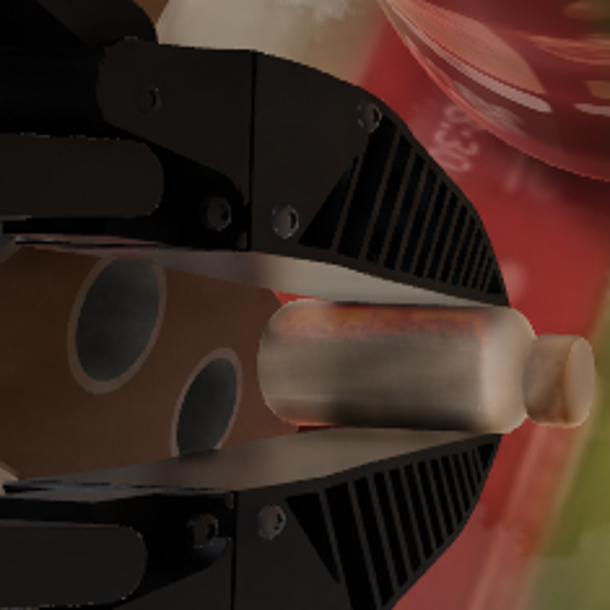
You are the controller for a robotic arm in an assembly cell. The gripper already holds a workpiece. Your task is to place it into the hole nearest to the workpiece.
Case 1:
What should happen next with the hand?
Tilt the workpiece's tail end 10° toward the bottom of the picture and 12° away from the viewer, pivoting on its leading end. Shift the workpiece 1 mm toward the top of the picture and 4 mm away from the viewer. Then push it straight in.

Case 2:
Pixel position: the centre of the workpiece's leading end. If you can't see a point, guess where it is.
(292, 361)

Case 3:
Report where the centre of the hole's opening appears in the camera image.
(120, 317)

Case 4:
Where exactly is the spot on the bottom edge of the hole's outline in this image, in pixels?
(99, 381)

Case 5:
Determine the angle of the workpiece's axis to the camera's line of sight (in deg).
57°

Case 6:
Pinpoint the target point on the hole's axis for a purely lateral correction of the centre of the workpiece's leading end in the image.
(302, 359)

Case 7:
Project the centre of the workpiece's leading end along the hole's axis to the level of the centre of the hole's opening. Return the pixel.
(105, 318)
